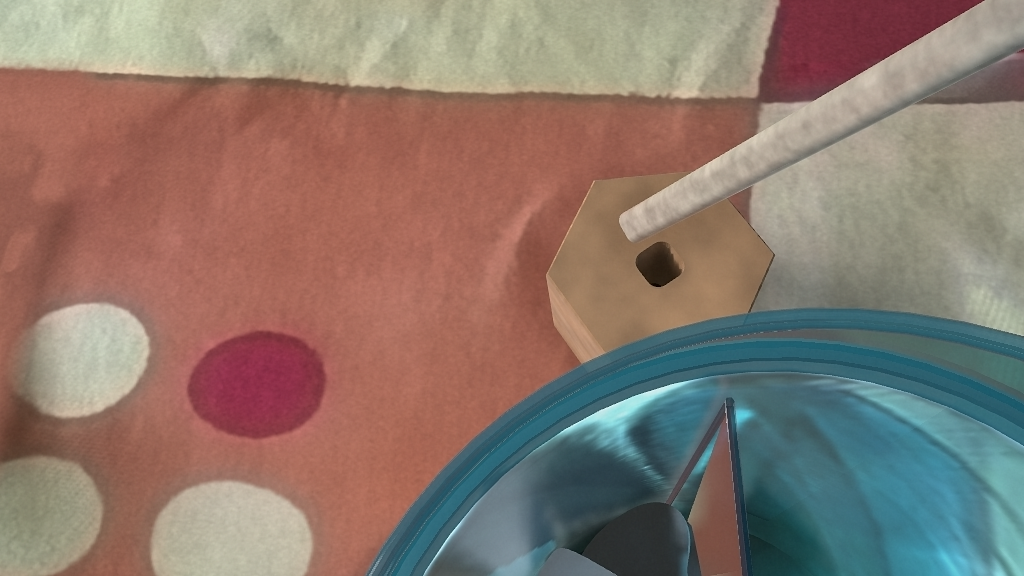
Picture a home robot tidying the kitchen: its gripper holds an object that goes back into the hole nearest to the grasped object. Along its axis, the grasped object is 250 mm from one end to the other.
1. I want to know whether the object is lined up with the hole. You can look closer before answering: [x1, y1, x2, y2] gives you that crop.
[560, 140, 730, 310]
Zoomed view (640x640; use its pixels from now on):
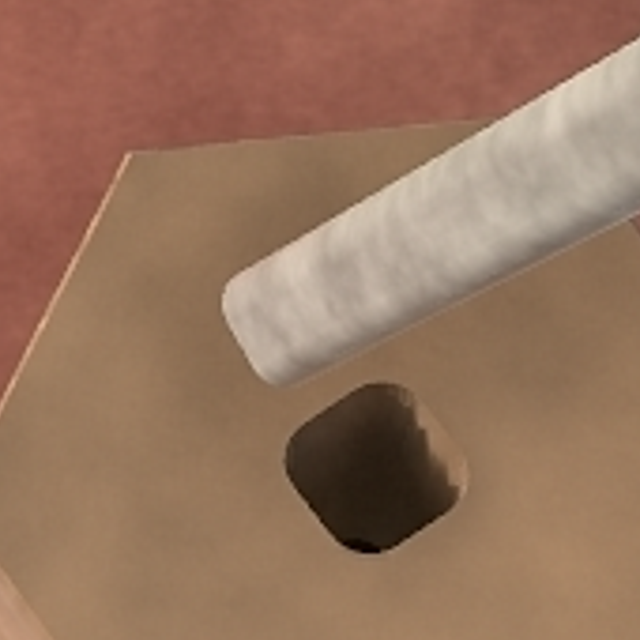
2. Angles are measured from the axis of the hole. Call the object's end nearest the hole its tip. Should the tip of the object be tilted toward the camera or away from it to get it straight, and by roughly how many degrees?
Toward the camera, 2.1°
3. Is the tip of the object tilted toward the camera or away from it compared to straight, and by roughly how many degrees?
Away from the camera, 2.1°
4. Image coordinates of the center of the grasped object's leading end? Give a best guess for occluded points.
[281, 321]
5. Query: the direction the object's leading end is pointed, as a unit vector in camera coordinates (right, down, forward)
[-0.34, 0.19, 0.92]
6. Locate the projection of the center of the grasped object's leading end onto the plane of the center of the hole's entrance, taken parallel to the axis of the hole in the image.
[267, 456]
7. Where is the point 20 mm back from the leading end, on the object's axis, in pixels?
[469, 219]
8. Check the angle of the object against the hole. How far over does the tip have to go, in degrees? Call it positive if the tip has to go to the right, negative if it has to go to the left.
+25.5°
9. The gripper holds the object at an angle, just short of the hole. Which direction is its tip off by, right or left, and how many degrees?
Left, 25.5 degrees
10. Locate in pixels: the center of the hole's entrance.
[376, 467]
